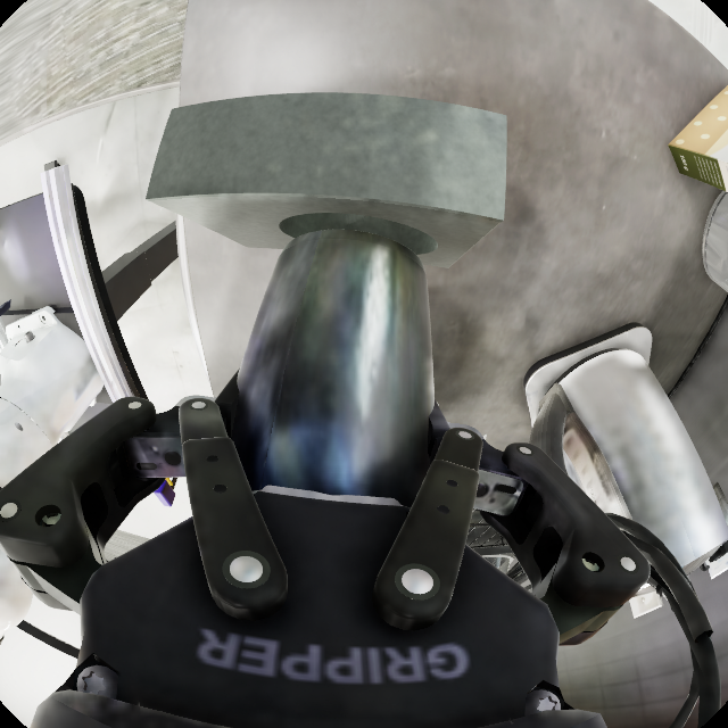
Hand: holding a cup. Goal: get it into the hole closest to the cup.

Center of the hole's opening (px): [358, 237]
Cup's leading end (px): [352, 265]
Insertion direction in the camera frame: [0.13, -0.98, -0.13]
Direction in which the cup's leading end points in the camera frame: [0.11, -0.98, 0.16]
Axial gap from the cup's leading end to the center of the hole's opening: 16 mm
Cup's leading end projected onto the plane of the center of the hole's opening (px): [358, 228]
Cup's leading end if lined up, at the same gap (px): [353, 271]
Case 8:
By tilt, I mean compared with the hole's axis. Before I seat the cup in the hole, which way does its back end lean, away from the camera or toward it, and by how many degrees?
Toward the camera, by 17 degrees.
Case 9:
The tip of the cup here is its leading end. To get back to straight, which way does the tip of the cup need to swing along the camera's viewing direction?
Toward the camera
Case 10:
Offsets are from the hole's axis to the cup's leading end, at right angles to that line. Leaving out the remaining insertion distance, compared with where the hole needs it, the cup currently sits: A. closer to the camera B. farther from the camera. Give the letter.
A
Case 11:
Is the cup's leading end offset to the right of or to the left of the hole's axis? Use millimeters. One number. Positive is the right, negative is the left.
-1
